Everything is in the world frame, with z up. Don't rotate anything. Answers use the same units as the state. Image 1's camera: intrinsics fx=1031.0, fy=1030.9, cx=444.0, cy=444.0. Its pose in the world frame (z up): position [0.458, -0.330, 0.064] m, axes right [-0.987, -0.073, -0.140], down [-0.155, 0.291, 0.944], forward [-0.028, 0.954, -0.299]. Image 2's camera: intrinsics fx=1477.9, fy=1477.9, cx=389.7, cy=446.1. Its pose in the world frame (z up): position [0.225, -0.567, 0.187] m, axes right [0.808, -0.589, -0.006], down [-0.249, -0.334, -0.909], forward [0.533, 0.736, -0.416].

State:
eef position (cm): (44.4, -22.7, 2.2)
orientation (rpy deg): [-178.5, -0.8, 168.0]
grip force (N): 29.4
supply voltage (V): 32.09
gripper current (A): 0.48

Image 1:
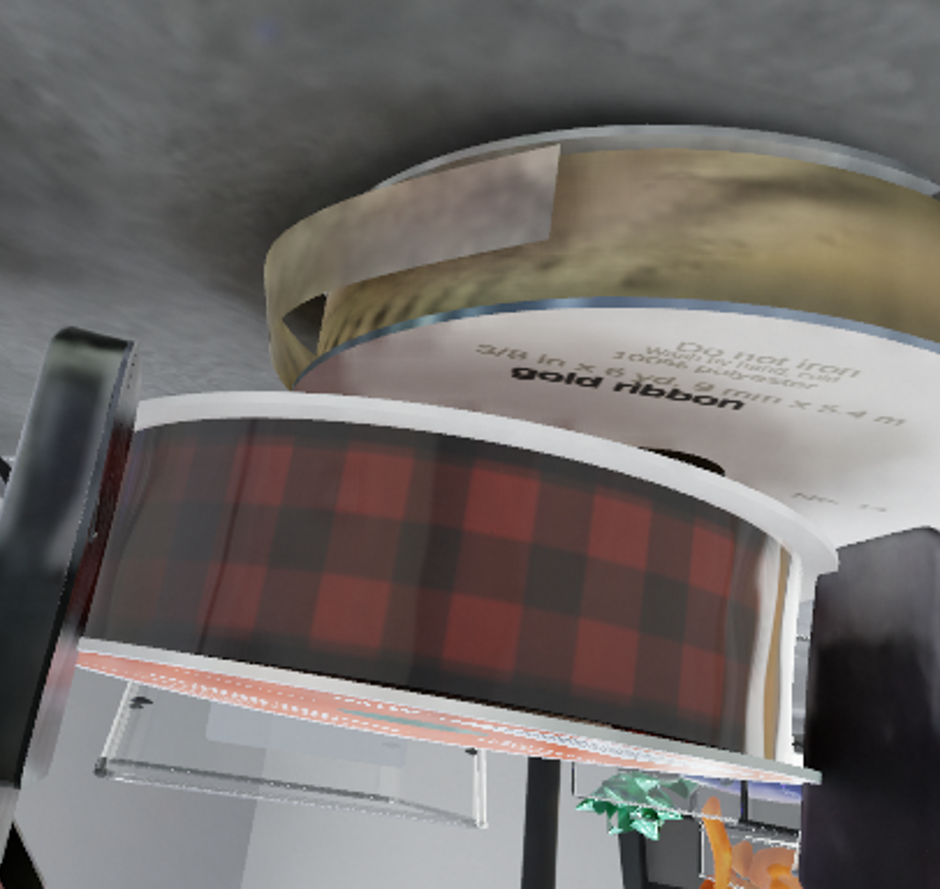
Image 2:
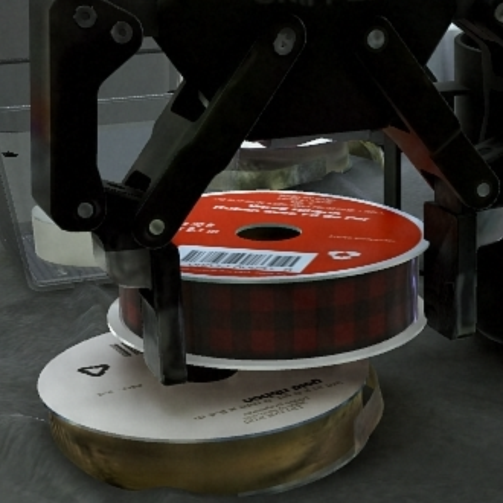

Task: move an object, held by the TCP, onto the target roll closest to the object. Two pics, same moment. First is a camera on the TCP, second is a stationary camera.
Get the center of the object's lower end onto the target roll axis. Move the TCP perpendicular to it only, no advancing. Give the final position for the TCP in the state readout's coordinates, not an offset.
(43.3, -23.2, 2.2)
